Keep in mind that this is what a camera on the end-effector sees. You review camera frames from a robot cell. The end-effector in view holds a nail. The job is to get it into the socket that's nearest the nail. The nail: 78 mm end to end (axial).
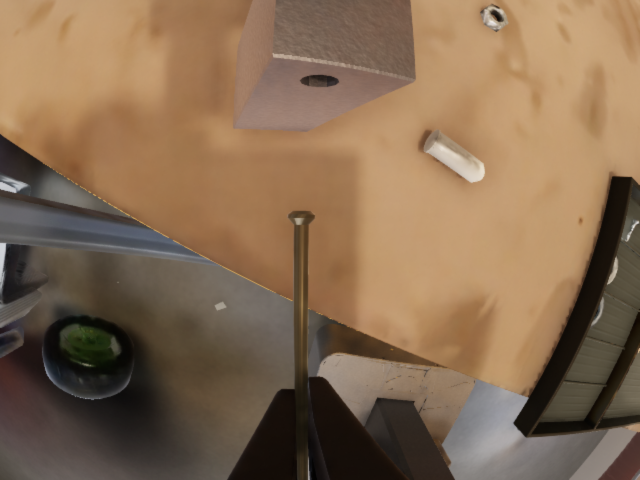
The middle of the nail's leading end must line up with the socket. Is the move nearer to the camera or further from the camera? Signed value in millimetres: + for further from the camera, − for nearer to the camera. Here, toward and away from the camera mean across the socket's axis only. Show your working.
Leading end at (301, 211), socket at (319, 81)
Gap along the axis ≈ 24.1 mm
Pushed straight in, it lands at (303, 74)
Its miss has a component of 6.6 px nearer to the camera
Scale that way ≈ 1.82 px/mm
Offset = 6.6 / 1.82 = 3.6 mm
Answer: 3.6

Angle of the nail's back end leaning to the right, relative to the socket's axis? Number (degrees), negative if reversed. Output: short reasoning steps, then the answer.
Leading end at (301, 211)
50 mm back along its center line: (302, 454)
If it were straight, that would be at (302, 438)
The difference has a component of 0.2 px to the left
At about 4.61 px/mm, that's 0.2 / 4.61 = 0.0 mm
Its back end leans asin(0.0 / 50) = 0° that way
Answer: 0

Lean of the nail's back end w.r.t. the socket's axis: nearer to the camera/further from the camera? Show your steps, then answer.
If it were straight, the nail would be seen about 94° from end-on
It's seen about 88° from end-on
Its back end leans 94 - 88 = 6° nearer to the camera, so its leading end points further from the camera
Answer: Nearer

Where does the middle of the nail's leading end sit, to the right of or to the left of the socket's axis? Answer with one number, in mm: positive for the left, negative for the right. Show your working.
Leading end at (301, 211), socket at (319, 81)
Gap along the axis ≈ 24.1 mm
Pushed straight in, it lands at (303, 74)
Its miss has a component of 15.7 px to the left
Scale that way ≈ 5.6 px/mm
Offset = 15.7 / 5.6 = 2.8 mm
Answer: 2.8
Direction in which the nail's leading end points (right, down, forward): [0.01, -1.00, -0.05]
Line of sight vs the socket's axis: 71°
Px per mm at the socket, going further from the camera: 1.7
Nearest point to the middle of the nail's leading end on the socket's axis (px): (317, 209)
